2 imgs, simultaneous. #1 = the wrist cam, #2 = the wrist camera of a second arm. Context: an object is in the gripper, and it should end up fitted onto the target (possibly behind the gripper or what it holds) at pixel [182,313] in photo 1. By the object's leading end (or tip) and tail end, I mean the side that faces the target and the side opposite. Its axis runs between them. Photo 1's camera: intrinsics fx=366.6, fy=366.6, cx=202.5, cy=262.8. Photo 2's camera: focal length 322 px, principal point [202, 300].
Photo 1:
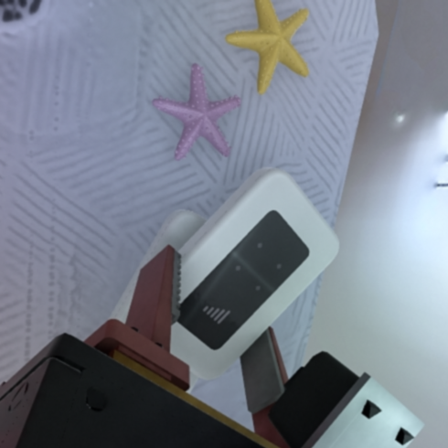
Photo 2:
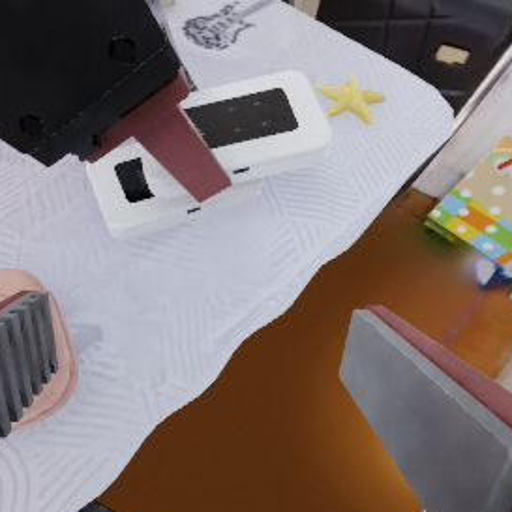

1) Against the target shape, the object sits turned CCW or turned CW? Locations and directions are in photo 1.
CW

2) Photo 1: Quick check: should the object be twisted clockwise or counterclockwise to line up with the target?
counterclockwise

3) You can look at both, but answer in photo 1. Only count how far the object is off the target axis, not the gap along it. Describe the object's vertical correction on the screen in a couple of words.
Move it down

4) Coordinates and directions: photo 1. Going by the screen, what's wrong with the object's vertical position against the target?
It's high

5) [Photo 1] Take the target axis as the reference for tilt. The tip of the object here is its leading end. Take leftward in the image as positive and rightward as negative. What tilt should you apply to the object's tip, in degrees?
4°

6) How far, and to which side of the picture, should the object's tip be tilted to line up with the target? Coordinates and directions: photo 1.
4° to the left

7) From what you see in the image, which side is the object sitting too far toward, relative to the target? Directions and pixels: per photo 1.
The right

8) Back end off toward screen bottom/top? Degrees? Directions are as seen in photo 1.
Toward screen bottom, 6°

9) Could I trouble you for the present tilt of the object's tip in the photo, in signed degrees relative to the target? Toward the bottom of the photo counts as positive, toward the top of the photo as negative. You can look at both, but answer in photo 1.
-6°

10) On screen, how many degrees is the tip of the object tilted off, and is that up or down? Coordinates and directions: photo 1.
6°, up
